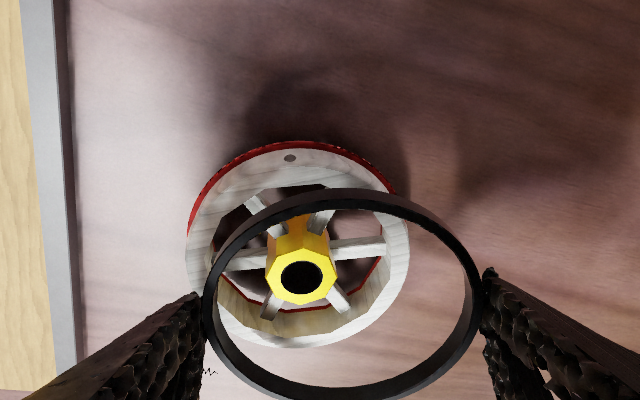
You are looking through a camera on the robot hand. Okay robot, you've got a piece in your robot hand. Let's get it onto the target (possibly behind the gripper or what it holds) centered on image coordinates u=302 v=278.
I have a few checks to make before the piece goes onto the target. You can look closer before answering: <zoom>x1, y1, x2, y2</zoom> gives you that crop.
<zoom>160, 30, 530, 400</zoom>
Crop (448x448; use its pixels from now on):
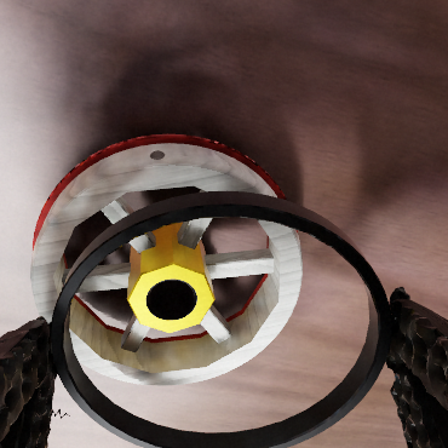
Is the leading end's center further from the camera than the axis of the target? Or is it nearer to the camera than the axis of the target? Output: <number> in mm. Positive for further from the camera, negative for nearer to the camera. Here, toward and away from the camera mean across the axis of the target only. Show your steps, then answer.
Leading end at (219, 334), target at (172, 300)
Gap along the axis ≈ 6.6 mm
Pushed straight on, it lands at (215, 315)
Its miss has a component of 20.8 px further from the camera
Scale that way ≈ 3.37 px/mm
Offset = 20.8 / 3.37 = 6.2 mm
Answer: 6.2
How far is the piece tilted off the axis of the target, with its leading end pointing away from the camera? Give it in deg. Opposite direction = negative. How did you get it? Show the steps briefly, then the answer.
If it were straight, the piece would be seen about 43° from end-on
It's seen about 44° from end-on
Its rear end leans 44 - 43 = 1° further from the camera, so its leading end points nearer to the camera
Answer: -1
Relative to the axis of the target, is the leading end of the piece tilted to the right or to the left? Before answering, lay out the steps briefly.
Leading end at (219, 334)
10 mm back along its center line: (222, 369)
If it were straight, that would be at (226, 368)
The difference has a component of 4.0 px to the left
At about 4.87 px/mm, that's 4.0 / 4.87 = 0.8 mm
Its rear end leans asin(0.8 / 10) = 5° that way, so its leading end points to the right
Answer: right
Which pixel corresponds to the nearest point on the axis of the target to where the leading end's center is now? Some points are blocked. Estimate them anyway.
(173, 319)
